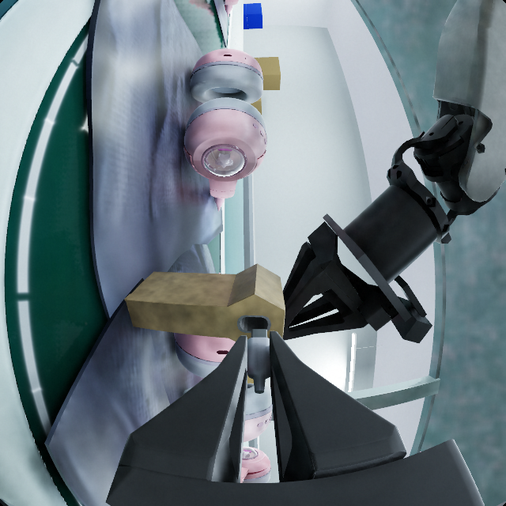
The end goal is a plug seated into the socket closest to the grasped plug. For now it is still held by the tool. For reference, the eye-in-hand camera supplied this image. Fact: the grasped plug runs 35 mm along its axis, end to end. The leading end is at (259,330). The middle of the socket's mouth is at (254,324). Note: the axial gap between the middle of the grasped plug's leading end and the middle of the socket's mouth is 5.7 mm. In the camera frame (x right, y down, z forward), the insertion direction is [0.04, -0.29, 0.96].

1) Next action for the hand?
Tilt the plug's rear end 2° left and 17° toward the camera, pivoting on its leading end. Move the plug 2.8 mm left. Then slide it straight in.

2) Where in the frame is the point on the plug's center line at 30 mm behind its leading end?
(259,382)

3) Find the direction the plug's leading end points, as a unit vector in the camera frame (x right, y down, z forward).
[0.01, -0.57, 0.82]

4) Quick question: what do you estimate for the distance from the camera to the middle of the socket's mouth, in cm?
13.3 cm

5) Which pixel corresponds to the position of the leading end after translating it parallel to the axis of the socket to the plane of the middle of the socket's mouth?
(259,324)
